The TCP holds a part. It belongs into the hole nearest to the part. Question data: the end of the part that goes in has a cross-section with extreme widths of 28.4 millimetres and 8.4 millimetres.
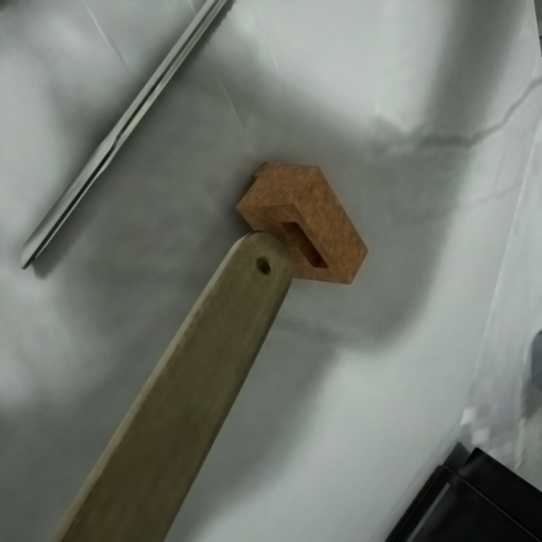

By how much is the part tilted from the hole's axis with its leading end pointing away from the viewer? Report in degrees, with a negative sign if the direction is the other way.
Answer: +20
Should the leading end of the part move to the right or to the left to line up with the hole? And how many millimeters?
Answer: Right, 12 mm
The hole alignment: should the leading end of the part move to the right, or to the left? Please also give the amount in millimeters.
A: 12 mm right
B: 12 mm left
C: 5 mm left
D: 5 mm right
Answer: A
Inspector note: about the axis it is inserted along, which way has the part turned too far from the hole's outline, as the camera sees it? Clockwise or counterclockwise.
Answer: counterclockwise
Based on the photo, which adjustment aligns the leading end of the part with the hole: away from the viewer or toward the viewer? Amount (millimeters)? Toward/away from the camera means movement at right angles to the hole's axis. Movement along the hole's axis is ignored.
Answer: Toward, 4 mm
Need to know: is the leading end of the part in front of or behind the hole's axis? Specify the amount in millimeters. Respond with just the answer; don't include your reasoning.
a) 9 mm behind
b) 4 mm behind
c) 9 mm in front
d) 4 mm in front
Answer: b
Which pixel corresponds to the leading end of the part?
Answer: (274, 244)
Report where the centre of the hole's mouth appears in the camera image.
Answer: (305, 246)
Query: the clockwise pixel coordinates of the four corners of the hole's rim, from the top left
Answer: (279, 222), (296, 221), (330, 268), (312, 267)
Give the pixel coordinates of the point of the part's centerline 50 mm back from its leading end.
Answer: (226, 329)
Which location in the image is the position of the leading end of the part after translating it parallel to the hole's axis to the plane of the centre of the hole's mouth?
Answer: (280, 235)
